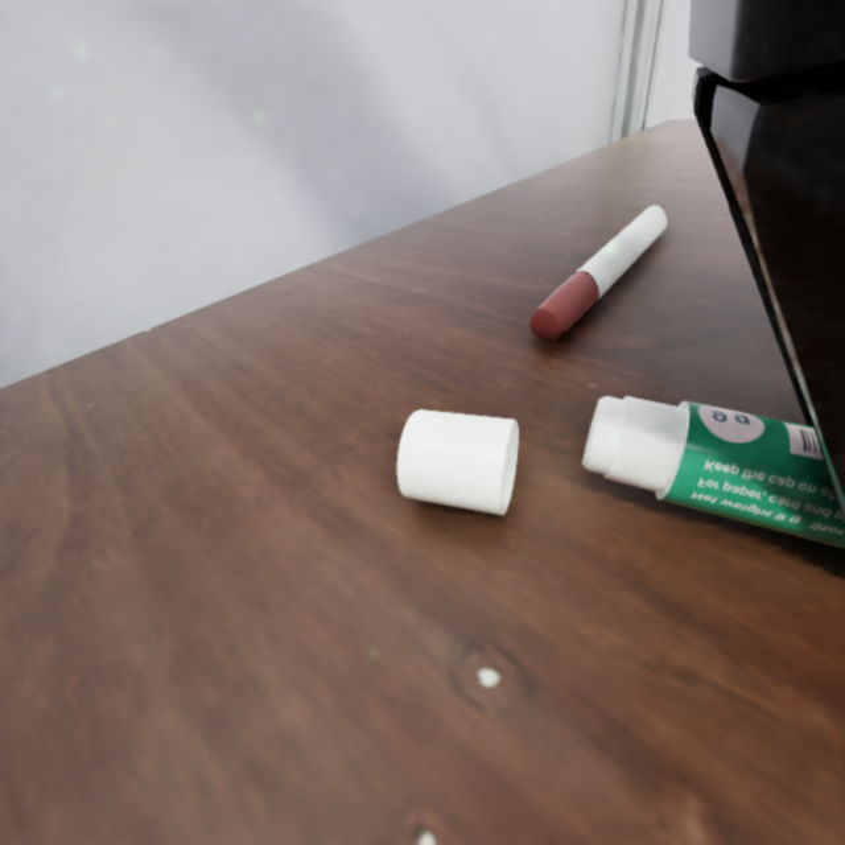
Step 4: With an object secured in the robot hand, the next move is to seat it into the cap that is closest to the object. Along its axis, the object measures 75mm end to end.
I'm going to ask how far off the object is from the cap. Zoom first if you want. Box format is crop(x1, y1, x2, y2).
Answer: crop(410, 240, 840, 670)
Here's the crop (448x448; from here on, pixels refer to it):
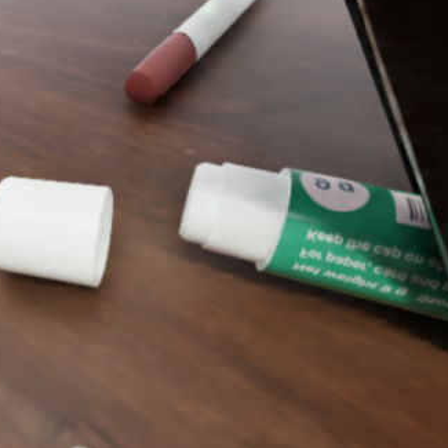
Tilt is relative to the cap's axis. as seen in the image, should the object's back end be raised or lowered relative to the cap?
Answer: it should be raised.
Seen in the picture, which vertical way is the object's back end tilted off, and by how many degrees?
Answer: Down, 7°
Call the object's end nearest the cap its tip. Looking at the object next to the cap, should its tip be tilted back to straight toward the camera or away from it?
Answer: Its tip should be tilted back away from the camera.
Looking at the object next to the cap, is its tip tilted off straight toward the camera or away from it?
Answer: Its tip is tilted off toward the camera.
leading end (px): (188, 200)
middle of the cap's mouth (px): (104, 237)
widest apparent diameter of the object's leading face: 79 px
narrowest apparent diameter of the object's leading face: 4 px
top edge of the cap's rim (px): (109, 194)
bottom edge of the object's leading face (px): (178, 238)
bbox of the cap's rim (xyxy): [96, 194, 111, 279]
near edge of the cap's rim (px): (98, 238)
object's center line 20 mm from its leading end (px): (305, 227)
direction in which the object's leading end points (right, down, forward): [-0.93, -0.24, 0.29]
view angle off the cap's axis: 83°
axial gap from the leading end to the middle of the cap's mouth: 14.5 mm
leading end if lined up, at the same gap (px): (183, 248)
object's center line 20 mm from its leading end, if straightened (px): (308, 213)
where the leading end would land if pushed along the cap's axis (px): (111, 191)
